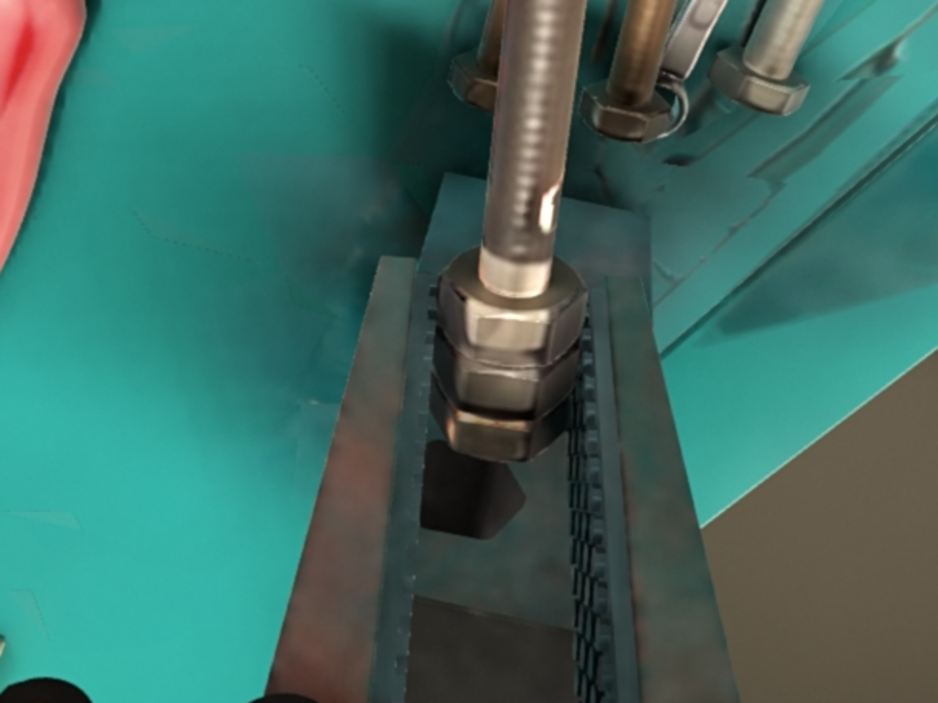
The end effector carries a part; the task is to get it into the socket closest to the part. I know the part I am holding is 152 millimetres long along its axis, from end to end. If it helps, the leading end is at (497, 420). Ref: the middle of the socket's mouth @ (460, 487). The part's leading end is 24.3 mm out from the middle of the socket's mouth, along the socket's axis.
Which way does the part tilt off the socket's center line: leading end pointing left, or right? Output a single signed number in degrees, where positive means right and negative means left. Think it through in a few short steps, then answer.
Leading end at (497, 420)
50 mm back along its center line: (537, 77)
If it were straight, that would be at (577, 96)
The difference has a component of 43.1 px left
At about 8.79 px/mm, that's 43.1 / 8.79 = 4.9 mm
Its tail end leans asin(4.9 / 50) = 6° that way, so its leading end points right
Final answer: 6
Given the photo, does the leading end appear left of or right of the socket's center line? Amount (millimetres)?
right, 2.9 mm
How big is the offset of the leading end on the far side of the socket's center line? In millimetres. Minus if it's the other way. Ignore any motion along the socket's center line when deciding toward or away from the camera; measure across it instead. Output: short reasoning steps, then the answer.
Leading end at (497, 420), socket at (460, 487)
Gap along the axis ≈ 24.3 mm
Pushed straight in, it lands at (466, 544)
Its miss has a component of 53.3 px toward the camera
Scale that way ≈ 5.17 px/mm
Offset = 53.3 / 5.17 = 10.3 mm
Final answer: -10.3
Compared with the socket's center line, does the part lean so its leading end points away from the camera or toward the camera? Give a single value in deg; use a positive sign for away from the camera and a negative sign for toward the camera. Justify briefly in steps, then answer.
Leading end at (497, 420)
50 mm back along its center line: (537, 77)
If it were straight, that would be at (577, 96)
The difference has a component of 11.0 px away from the camera
At about 3.91 px/mm, that's 11.0 / 3.91 = 2.8 mm
Its tail end leans asin(2.8 / 50) = 3° that way, so its leading end points toward the camera
Final answer: -3
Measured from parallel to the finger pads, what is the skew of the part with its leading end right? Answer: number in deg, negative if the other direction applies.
0
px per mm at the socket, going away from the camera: 4.9
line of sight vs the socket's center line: 44 deg
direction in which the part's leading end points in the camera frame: [-0.09, 0.89, 0.44]
